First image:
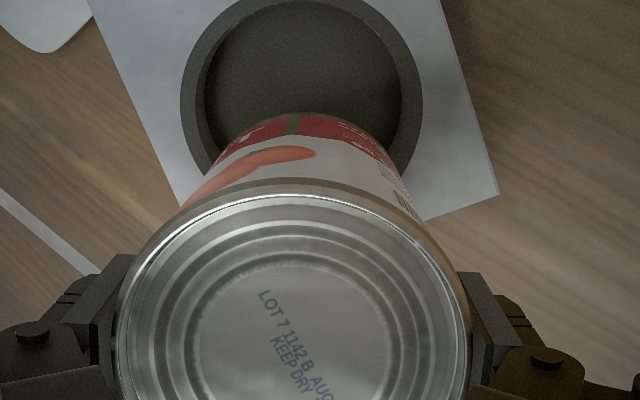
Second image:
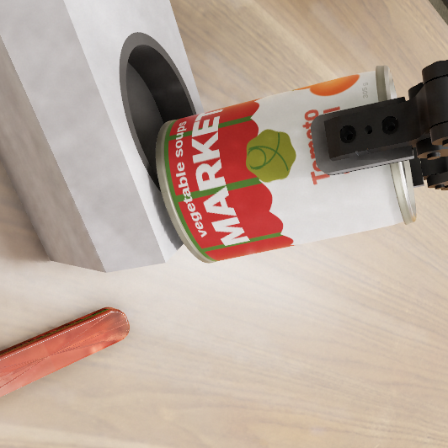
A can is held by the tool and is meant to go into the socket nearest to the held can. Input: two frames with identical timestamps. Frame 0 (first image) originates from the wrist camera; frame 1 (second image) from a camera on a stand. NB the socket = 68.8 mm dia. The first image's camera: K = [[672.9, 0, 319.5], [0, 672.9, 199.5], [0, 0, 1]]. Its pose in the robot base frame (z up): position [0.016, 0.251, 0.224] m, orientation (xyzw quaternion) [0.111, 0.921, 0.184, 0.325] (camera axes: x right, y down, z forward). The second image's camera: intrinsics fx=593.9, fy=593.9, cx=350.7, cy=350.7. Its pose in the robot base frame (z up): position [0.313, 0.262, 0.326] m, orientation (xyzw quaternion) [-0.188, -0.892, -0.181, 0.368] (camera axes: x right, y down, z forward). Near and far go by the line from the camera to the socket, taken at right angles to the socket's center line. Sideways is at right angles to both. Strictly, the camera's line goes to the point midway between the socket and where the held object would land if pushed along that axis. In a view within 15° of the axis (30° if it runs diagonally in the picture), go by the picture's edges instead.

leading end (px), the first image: (304, 213)
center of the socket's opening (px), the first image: (301, 112)
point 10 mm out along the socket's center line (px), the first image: (300, 117)
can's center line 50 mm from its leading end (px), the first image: (300, 266)
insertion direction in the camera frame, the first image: [0.00, -0.28, 0.96]
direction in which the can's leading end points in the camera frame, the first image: [0.00, -0.25, 0.97]
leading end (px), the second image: (192, 194)
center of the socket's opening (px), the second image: (168, 125)
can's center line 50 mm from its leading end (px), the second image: (292, 171)
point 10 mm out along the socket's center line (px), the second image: (188, 121)
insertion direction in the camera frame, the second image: [-0.97, 0.13, 0.19]
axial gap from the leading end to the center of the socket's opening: 5 mm
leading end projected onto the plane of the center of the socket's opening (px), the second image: (183, 195)
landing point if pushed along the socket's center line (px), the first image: (305, 209)
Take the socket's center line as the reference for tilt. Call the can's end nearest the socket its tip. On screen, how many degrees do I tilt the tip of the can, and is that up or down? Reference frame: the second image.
2°, up
